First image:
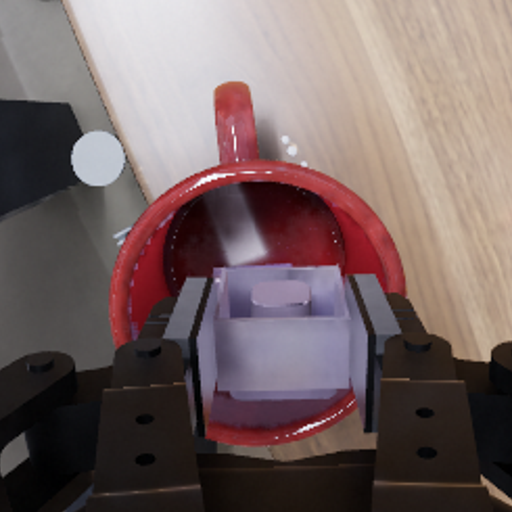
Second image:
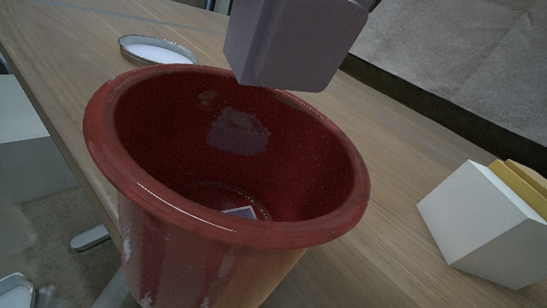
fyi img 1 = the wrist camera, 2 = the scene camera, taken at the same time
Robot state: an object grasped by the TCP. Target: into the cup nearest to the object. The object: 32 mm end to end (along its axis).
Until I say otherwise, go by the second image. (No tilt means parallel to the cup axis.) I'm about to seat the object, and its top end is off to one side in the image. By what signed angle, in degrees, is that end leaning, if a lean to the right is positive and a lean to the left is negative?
2°
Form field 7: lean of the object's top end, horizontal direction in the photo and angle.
Right, 2°
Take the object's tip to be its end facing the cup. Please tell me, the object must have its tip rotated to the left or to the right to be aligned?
To the right.
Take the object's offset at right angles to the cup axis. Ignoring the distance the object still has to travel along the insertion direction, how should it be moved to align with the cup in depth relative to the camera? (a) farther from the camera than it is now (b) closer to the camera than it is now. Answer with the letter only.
b
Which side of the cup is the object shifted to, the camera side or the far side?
The far side, 10.8 mm.
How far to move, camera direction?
10.8 mm toward the camera.
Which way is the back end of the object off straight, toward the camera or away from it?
Toward the camera, by 9°.
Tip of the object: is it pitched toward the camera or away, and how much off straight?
Away, 9°
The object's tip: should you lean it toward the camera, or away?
toward
